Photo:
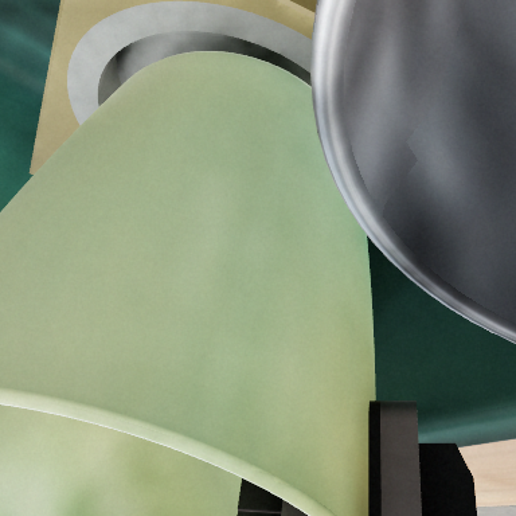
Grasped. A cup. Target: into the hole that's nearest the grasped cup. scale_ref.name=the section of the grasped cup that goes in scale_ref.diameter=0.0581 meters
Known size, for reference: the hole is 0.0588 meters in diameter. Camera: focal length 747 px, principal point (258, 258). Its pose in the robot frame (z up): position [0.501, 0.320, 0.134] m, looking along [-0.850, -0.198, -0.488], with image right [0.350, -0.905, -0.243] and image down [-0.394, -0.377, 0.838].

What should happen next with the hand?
Tilt the cup's rear end 8° further from the camera, pivoting on its leading end. Shift the cup 3 mm to the left and 3 mm further from the camera. Then slide it straight in.
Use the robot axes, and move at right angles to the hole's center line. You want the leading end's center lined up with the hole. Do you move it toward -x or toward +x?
-x
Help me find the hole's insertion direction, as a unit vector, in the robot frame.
[0.00, 0.00, -1.00]
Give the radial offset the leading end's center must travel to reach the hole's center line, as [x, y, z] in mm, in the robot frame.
[-3.2, 2.3, 0.0]
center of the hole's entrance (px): (226, 135)
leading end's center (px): (233, 151)
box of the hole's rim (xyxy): [97, 31, 358, 214]
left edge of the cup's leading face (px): (115, 109)
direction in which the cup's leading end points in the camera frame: [0.21, -0.76, 0.61]
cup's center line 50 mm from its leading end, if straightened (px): (162, 363)
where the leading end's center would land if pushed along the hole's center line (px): (240, 132)
